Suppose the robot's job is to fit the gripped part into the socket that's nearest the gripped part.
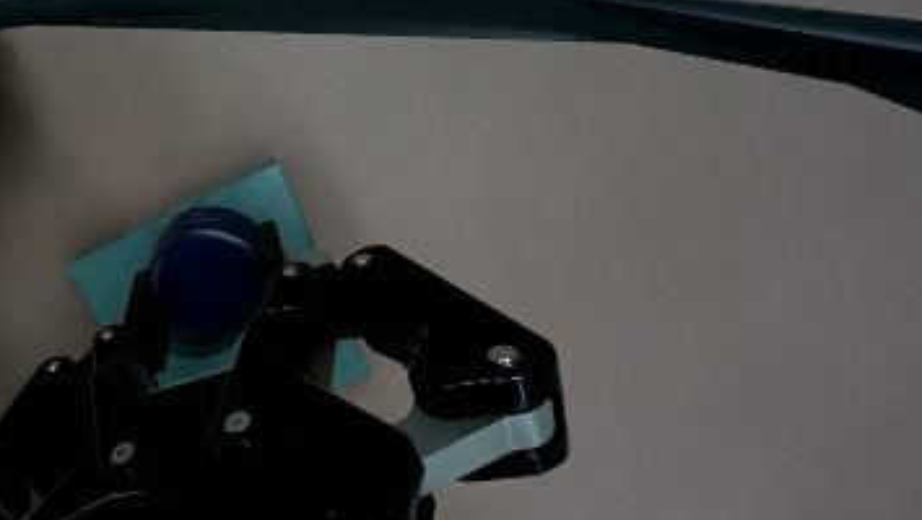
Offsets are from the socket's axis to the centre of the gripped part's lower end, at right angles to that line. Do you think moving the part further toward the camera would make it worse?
Yes

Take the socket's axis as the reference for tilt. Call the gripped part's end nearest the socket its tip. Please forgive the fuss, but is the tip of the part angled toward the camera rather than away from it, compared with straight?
Yes

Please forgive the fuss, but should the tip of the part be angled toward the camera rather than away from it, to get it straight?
No

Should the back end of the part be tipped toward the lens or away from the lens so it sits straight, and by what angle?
Toward the lens, 11°

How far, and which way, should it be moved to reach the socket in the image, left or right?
5.5 mm left

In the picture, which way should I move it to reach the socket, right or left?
left
